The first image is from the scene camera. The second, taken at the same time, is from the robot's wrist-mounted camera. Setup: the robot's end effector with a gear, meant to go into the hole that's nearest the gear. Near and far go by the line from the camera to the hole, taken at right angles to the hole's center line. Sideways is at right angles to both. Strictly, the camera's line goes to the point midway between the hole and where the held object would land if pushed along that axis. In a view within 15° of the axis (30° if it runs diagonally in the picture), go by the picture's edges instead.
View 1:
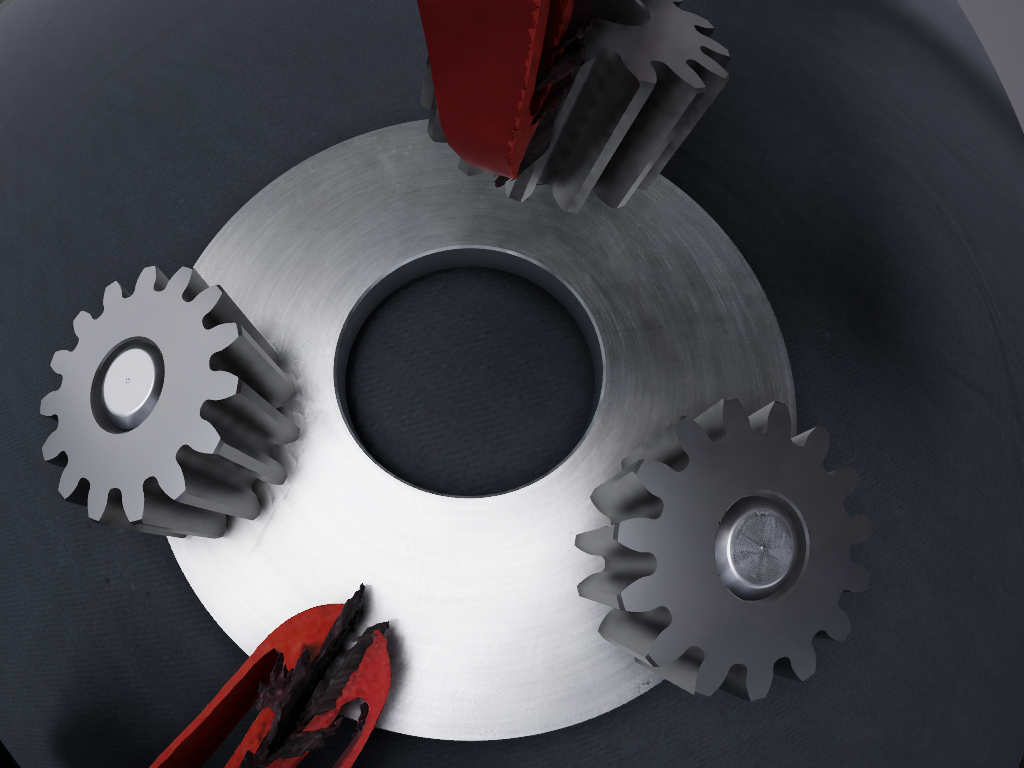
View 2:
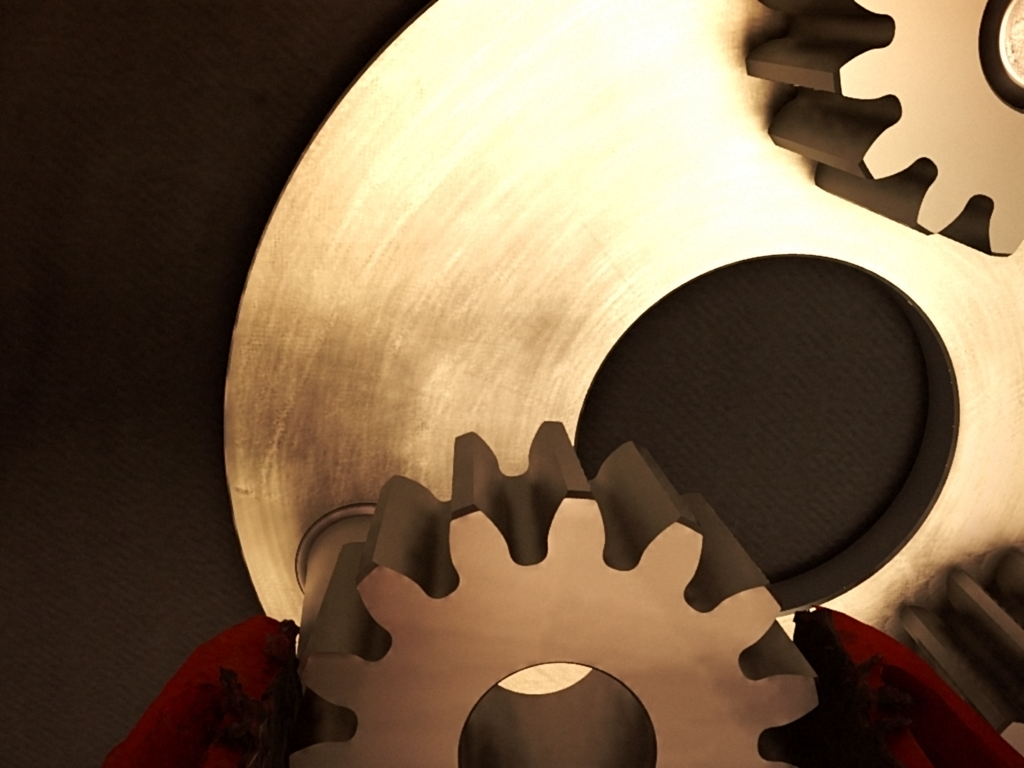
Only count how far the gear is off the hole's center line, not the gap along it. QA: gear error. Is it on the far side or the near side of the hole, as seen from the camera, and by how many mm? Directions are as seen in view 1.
Far side, 33.5 mm

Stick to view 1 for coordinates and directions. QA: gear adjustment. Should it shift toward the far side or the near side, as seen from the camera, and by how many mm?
Near side, 33.5 mm

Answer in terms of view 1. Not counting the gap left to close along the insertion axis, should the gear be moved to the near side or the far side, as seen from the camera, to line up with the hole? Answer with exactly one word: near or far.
near

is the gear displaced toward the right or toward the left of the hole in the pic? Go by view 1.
toward the right

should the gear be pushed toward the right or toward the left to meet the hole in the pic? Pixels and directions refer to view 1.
toward the left

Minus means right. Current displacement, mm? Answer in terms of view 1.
-9.3 mm

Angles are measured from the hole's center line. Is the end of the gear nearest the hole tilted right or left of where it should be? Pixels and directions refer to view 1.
left

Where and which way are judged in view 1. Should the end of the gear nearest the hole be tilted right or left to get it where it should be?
right

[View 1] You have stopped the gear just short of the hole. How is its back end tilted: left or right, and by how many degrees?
Right, 11°
